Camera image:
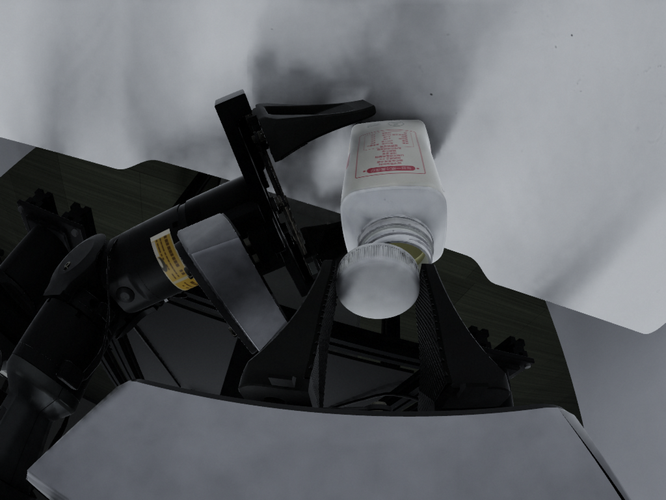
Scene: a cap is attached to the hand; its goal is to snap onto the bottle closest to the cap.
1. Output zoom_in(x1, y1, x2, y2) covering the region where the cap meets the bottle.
zoom_in(270, 180, 470, 380)
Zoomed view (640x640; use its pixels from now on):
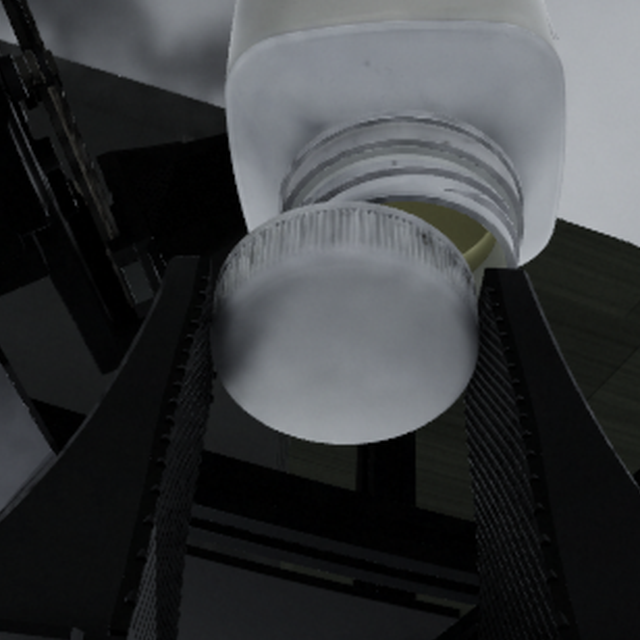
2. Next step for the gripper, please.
Swing the cap's tail end 6° away from the camera, pivoting on its leading end. Move the cap 9 mm right. Then guide it straight on.
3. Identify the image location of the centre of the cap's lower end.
(345, 306)
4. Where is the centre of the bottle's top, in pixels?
(403, 280)
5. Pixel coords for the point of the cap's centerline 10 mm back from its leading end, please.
(345, 352)
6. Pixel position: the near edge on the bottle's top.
(405, 193)
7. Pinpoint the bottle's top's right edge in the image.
(517, 279)
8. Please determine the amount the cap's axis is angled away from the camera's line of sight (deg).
41°
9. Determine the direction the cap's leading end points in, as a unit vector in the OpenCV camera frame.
[0.11, -0.60, 0.79]
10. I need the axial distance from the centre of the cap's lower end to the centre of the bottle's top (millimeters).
5 mm
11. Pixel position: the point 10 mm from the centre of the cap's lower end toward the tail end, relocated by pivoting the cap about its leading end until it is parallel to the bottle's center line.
(344, 357)
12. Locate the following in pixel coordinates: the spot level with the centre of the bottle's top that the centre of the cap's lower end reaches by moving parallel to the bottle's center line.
(346, 280)
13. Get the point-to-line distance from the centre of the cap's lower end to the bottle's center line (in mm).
9 mm
